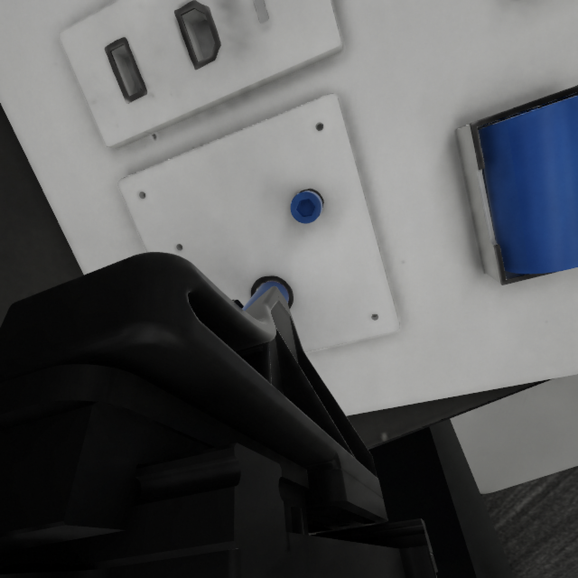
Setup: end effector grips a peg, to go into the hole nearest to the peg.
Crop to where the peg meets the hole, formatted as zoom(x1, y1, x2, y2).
zoom(220, 250, 320, 350)
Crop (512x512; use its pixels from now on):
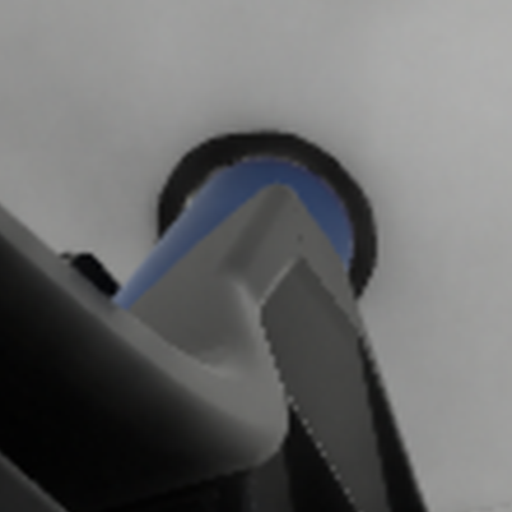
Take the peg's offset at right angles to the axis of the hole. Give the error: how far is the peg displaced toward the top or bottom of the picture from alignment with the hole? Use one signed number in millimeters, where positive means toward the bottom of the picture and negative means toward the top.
-1.6 mm
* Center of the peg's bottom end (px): [270, 237]
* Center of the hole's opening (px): [266, 239]
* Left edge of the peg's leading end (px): [188, 233]
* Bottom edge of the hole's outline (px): [267, 321]
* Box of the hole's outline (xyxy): [180, 154, 352, 321]
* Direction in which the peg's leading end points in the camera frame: [0.15, -0.28, 0.95]
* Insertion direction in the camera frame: [0.16, -0.30, 0.94]
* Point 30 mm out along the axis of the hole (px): [190, 353]
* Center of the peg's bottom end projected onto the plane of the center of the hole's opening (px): [279, 224]
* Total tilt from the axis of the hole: 1°
